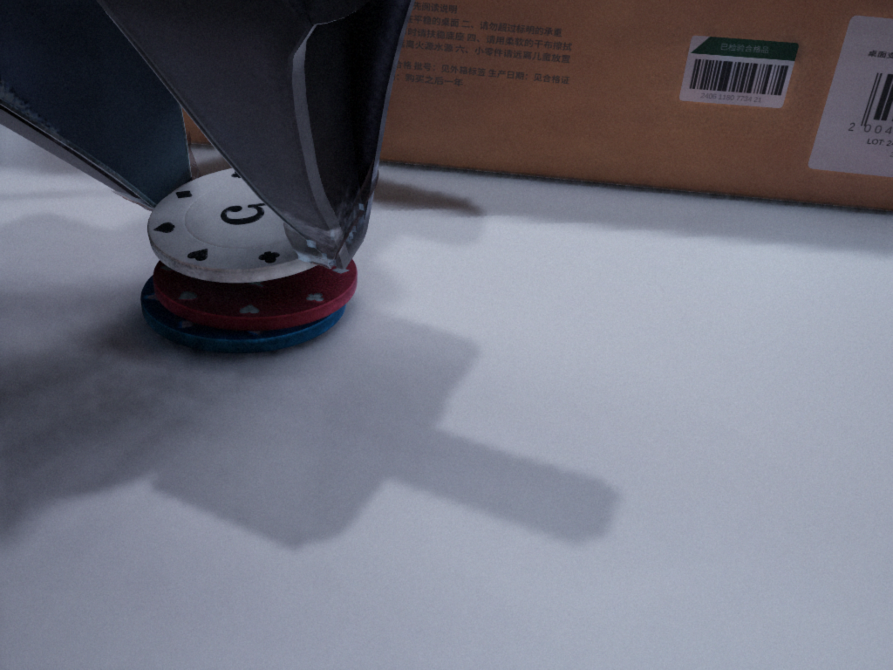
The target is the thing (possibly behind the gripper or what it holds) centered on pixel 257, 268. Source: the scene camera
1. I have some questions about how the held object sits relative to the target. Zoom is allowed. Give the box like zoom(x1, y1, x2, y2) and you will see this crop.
zoom(0, 10, 410, 420)
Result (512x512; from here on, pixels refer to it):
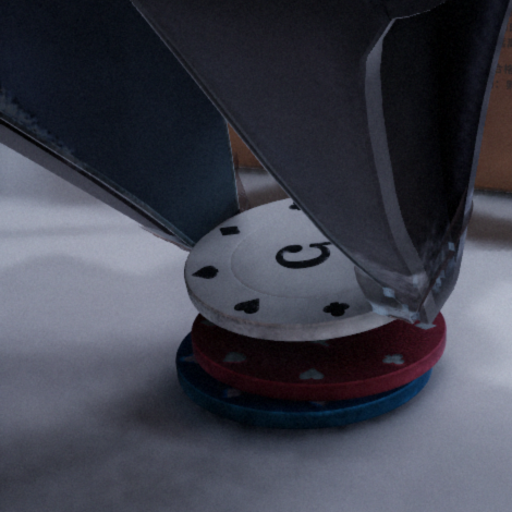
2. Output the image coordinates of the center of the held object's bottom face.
(319, 269)
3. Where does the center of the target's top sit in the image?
(321, 322)
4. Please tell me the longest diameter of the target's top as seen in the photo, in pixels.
255 px
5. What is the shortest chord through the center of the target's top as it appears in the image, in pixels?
112 px
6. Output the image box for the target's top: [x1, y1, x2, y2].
[191, 272, 446, 384]
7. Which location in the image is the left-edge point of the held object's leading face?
(188, 283)
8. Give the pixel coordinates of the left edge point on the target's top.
(189, 326)
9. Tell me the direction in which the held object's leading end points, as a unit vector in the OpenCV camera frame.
[0.00, 0.78, 0.62]
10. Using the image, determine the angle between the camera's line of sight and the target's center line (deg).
64°
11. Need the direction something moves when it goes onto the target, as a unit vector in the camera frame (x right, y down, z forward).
[-0.07, 0.86, 0.51]
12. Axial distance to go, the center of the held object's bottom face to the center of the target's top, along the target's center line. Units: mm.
8.9 mm
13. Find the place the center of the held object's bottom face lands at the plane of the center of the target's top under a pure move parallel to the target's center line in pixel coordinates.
(322, 321)
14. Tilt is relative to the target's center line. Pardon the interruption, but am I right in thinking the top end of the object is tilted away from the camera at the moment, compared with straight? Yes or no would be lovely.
No
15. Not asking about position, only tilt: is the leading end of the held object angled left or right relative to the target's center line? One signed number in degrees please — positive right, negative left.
+6
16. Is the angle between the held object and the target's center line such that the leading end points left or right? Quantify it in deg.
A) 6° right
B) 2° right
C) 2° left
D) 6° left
A
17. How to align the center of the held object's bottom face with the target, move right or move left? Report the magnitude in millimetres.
left, 0.1 mm
